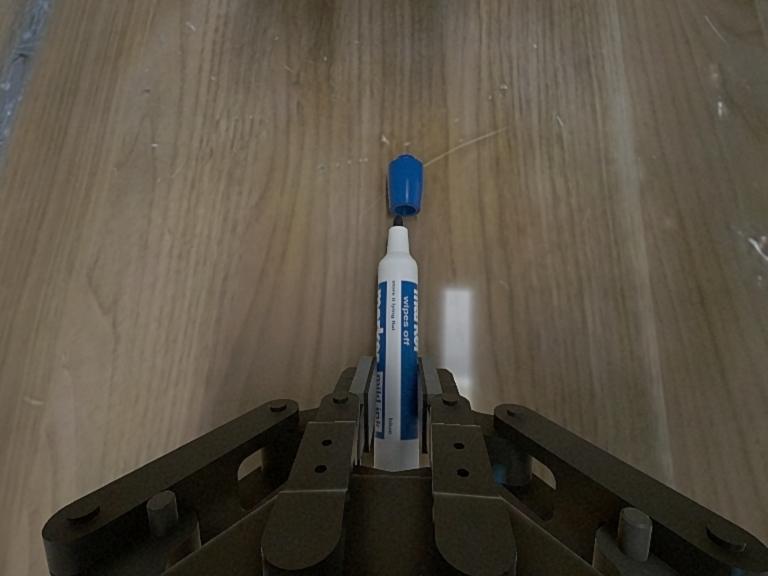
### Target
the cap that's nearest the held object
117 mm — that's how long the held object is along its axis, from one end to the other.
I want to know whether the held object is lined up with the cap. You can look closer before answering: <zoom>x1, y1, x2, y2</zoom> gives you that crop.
<zoom>350, 180, 450, 280</zoom>
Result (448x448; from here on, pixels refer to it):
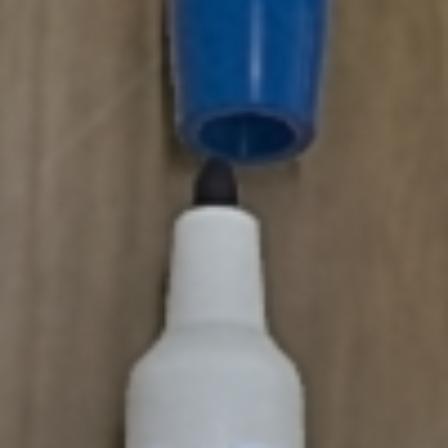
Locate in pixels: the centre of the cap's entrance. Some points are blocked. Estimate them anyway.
[246, 137]
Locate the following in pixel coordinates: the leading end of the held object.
[211, 150]
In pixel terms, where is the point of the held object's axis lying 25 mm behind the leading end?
[209, 370]
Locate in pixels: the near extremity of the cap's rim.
[247, 114]
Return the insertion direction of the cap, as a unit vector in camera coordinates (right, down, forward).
[0.03, -0.97, 0.23]
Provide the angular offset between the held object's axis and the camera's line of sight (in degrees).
64 degrees
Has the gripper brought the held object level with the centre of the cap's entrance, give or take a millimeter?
No
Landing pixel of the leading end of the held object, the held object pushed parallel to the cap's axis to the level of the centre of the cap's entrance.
[212, 125]
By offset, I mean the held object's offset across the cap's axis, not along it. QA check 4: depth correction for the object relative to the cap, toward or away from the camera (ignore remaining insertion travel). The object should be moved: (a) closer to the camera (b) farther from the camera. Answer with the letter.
b
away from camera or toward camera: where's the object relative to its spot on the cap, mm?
toward camera, 2.7 mm
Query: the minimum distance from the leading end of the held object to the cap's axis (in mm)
4.6 mm
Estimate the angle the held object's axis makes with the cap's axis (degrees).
1 degree
